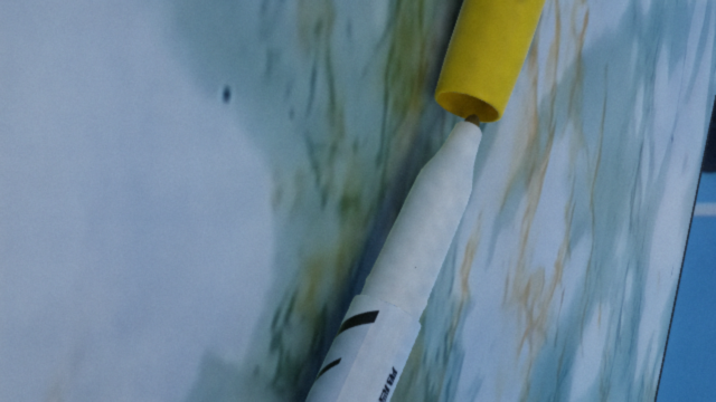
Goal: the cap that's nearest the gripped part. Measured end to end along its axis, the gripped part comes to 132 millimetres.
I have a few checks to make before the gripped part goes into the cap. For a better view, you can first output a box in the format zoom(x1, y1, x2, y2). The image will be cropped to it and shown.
zoom(350, 70, 620, 340)
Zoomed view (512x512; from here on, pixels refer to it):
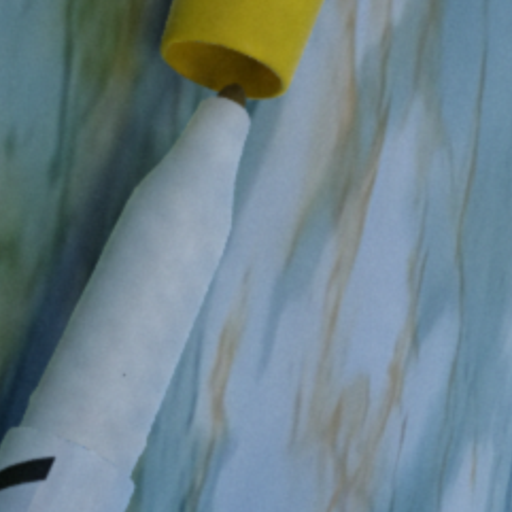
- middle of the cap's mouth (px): [223, 70]
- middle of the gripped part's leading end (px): [238, 85]
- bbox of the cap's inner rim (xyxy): [166, 41, 280, 97]
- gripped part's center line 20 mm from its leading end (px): [139, 306]
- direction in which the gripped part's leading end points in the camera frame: [0.41, -0.85, 0.32]

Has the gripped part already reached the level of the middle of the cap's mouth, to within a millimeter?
yes
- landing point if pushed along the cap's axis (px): [240, 78]
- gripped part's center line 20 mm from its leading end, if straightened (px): [156, 321]

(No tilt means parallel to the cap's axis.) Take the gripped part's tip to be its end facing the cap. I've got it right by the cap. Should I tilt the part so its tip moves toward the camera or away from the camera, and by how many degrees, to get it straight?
Tip toward the camera, 7°

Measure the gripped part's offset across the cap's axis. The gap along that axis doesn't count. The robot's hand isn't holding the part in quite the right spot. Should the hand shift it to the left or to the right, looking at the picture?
It should shift it to the left.

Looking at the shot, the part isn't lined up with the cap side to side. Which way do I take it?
Left

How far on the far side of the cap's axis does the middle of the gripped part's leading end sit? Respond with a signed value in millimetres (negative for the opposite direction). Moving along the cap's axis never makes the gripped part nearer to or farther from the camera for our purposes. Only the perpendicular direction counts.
0

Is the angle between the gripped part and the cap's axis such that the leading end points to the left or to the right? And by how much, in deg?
5° right
